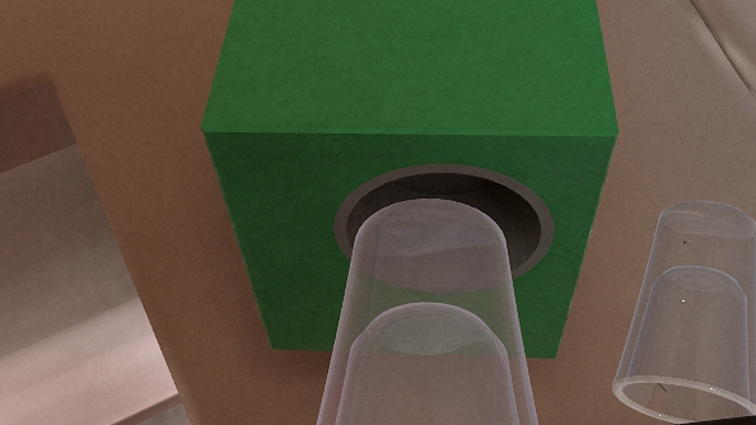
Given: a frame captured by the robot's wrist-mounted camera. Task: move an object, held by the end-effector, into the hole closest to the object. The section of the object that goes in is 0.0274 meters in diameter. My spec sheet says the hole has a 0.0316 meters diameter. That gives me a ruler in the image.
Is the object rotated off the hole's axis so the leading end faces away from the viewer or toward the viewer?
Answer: Away

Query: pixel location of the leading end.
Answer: [430, 245]

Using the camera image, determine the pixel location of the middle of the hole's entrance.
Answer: [442, 235]

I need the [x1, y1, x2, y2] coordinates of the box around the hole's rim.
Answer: [346, 172, 541, 287]

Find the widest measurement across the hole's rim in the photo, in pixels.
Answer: 195 px

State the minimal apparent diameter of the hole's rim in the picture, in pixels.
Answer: 114 px

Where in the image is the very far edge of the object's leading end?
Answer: [429, 290]

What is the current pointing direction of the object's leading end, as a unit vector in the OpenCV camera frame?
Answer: [0.06, -0.73, 0.68]

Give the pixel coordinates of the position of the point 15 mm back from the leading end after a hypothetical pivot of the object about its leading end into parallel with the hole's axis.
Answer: [428, 327]

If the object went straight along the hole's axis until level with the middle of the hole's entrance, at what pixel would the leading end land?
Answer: [430, 234]

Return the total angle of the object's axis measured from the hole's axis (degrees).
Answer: 4°
